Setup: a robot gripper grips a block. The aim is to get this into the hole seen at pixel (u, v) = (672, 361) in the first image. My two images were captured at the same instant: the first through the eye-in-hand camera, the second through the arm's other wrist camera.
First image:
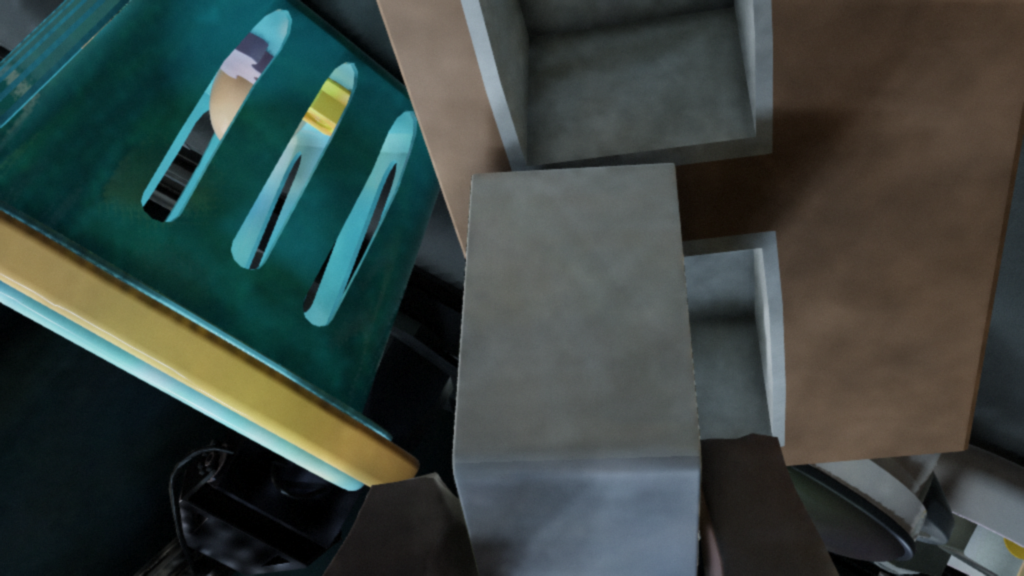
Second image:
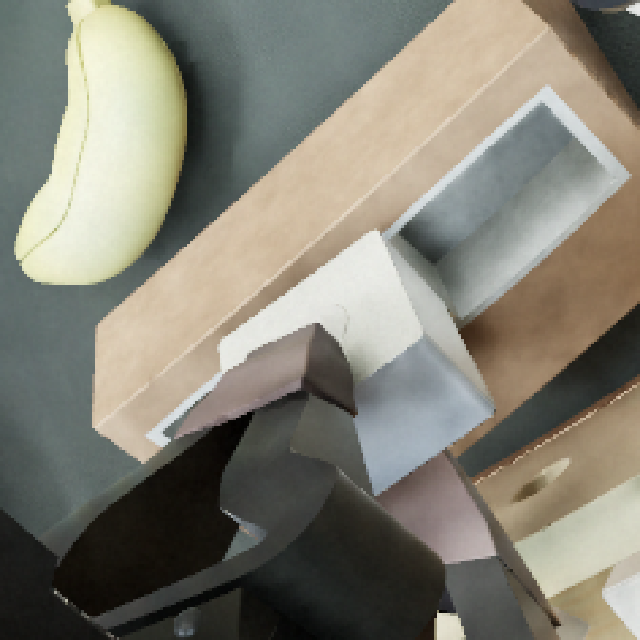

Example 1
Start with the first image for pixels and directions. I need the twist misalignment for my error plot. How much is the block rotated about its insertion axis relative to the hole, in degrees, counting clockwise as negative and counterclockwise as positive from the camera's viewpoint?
-5°
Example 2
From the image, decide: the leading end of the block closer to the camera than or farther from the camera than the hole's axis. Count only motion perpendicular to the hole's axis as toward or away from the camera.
closer
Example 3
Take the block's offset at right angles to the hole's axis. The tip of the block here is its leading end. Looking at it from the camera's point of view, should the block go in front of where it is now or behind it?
behind
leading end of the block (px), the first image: (582, 277)
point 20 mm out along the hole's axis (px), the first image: (683, 495)
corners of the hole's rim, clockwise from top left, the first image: (550, 271), (765, 247), (775, 436), (598, 452)
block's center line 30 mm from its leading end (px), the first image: (585, 503)
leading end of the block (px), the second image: (330, 321)
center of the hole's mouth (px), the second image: (277, 406)
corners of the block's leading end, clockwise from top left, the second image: (217, 342), (376, 226), (441, 298), (287, 408)
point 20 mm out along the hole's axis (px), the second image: (290, 469)
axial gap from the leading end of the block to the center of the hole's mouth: 3 mm
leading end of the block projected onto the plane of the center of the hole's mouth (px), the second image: (328, 314)
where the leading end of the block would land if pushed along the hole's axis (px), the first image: (581, 260)
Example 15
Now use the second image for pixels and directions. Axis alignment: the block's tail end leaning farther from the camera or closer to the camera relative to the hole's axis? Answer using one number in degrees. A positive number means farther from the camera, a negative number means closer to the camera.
0
